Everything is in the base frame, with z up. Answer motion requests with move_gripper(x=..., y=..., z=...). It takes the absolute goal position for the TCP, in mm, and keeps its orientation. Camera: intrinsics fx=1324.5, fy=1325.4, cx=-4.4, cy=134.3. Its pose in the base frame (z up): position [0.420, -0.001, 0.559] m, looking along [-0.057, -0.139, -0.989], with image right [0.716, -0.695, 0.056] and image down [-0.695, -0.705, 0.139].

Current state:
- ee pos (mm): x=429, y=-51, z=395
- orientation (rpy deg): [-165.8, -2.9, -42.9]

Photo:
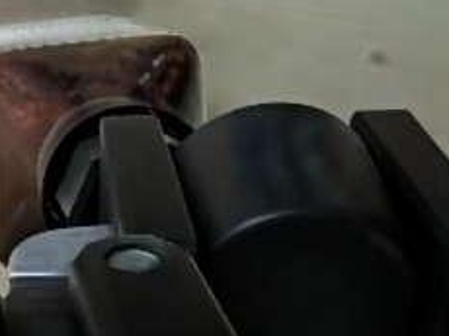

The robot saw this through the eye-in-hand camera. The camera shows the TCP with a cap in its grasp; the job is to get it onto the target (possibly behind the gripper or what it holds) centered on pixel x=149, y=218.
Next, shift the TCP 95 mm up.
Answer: move_gripper(x=429, y=-51, z=490)
